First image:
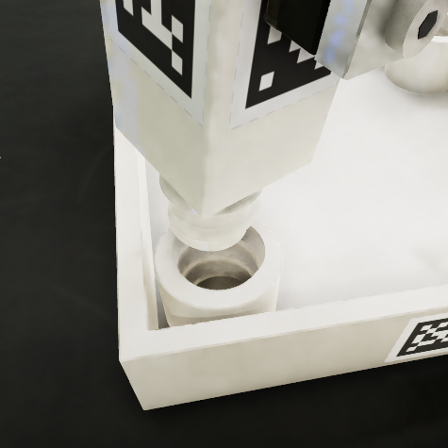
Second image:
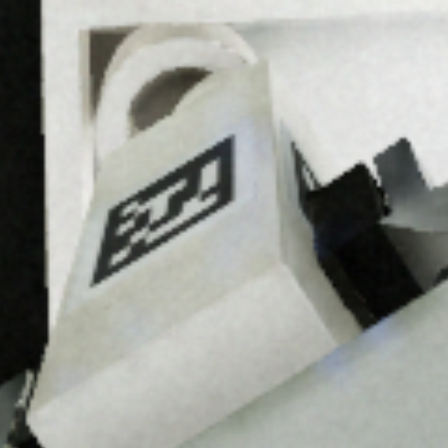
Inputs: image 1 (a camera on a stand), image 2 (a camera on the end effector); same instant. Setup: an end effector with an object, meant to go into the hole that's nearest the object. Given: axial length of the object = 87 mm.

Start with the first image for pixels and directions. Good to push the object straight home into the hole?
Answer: Not yet. Swing the object's rear end 6° left and 3° away from the camera, pivoting on its leading end. Shift the object 0.23 cm right and 0.76 cm towards the camera. Then slide it straight in.
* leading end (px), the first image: (208, 222)
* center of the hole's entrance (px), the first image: (219, 250)
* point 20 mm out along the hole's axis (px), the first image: (216, 193)
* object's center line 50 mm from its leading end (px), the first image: (228, 32)
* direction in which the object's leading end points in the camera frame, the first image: [-0.18, 0.55, 0.82]
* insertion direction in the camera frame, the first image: [-0.07, 0.59, 0.80]
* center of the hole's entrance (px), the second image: (191, 130)
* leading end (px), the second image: (235, 123)
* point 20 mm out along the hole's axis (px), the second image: (194, 165)
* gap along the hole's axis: 0.27 cm
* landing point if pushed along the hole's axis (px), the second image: (234, 118)
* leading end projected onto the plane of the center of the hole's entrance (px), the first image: (209, 229)

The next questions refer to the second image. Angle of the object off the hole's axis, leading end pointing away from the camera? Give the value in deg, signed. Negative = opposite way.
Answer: -6
